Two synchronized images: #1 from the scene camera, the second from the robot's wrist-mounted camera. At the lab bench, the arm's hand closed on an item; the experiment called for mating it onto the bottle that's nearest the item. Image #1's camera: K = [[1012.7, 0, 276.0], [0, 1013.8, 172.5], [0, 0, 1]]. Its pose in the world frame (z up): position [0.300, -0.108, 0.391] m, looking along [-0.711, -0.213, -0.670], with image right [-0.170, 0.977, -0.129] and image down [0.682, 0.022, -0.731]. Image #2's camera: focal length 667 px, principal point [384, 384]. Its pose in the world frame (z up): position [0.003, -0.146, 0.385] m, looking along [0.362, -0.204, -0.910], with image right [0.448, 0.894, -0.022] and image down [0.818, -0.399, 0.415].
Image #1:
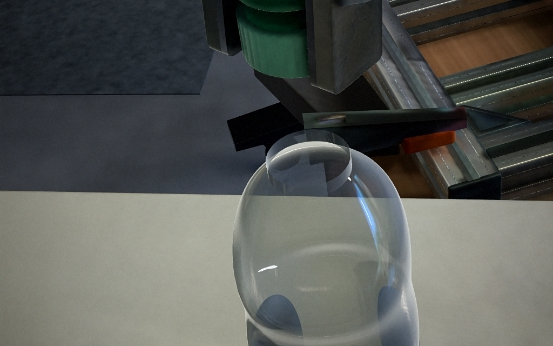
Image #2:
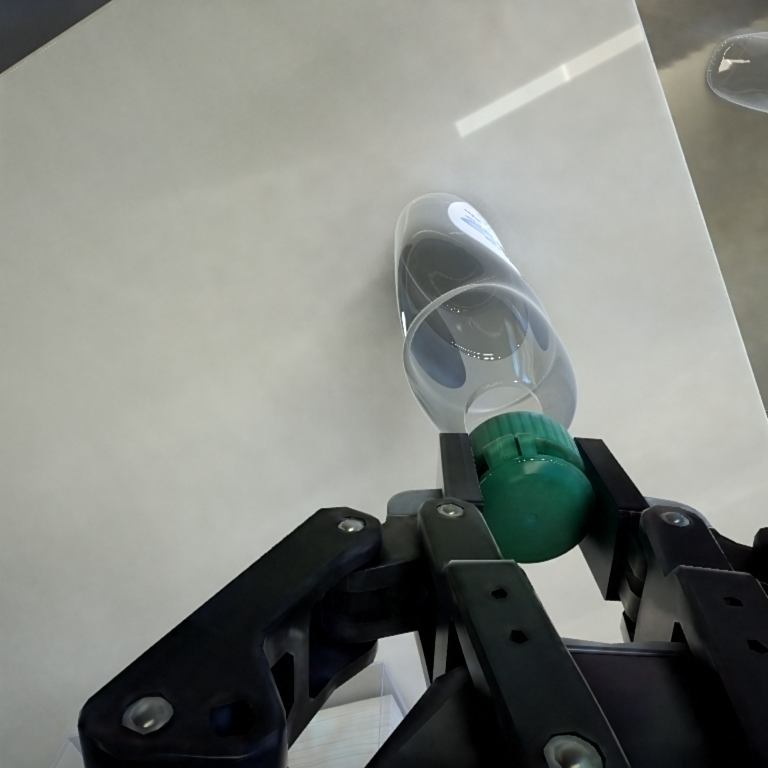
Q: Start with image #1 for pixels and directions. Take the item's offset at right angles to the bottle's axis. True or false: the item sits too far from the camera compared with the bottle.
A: True
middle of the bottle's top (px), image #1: [309, 168]
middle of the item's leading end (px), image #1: [300, 42]
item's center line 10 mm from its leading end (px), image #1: [295, 9]
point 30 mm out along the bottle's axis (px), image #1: [297, 82]
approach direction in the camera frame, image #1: [0.13, 0.73, 0.67]
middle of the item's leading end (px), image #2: [516, 463]
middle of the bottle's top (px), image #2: [502, 415]
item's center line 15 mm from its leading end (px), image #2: [527, 499]
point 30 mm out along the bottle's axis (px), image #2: [518, 467]
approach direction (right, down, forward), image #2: [0.02, -0.41, 0.91]
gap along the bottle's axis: 38 mm
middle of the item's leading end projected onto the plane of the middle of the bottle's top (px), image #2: [496, 397]
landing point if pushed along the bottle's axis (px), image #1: [315, 153]
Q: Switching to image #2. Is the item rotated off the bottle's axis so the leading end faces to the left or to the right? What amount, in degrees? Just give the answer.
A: 0.3 degrees right
